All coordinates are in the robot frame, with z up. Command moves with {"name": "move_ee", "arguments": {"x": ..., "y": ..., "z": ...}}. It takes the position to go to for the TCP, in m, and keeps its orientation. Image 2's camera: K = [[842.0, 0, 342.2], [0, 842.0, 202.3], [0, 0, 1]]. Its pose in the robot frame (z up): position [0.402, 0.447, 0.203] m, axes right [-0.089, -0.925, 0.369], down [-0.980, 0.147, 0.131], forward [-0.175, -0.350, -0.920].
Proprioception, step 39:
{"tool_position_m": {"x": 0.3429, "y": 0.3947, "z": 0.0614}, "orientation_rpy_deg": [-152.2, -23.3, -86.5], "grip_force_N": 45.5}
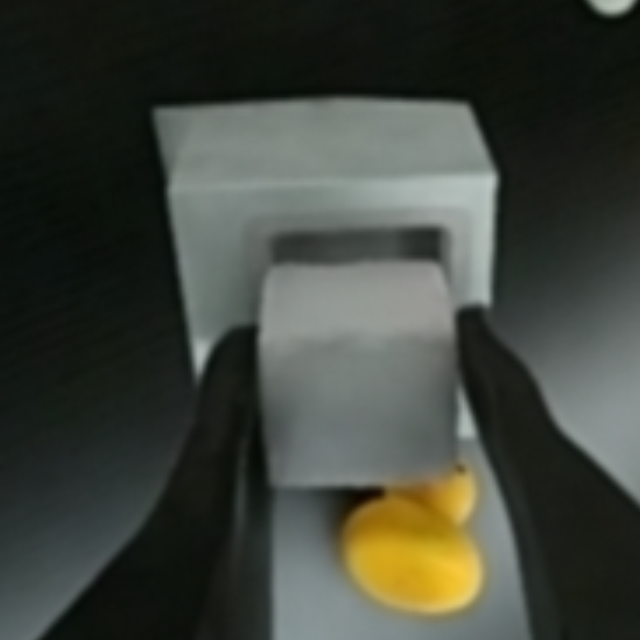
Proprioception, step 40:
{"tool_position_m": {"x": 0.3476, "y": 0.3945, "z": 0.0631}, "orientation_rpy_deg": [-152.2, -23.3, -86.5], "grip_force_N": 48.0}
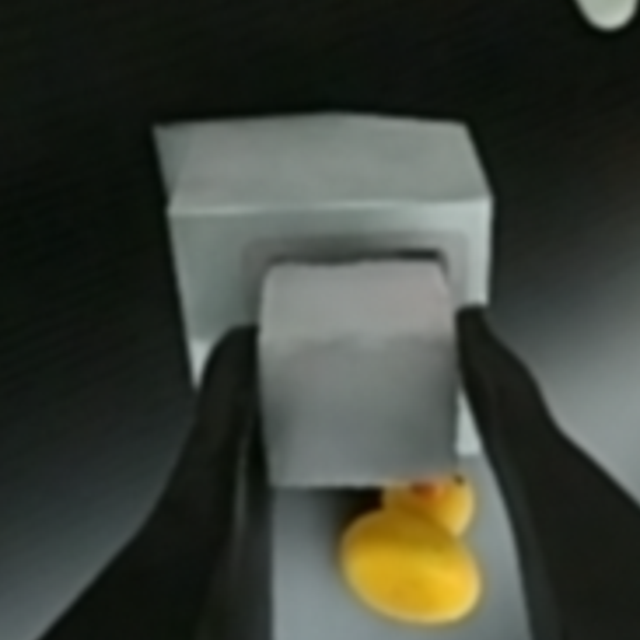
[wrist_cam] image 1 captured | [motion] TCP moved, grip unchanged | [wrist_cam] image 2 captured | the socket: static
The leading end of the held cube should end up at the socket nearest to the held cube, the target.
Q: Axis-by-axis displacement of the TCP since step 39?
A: {"x": 0.0047, "y": -0.0002, "z": 0.0017}

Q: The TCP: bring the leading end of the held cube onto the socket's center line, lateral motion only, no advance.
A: {"name": "move_ee", "arguments": {"x": 0.3458, "y": 0.3936, "z": 0.0628}}
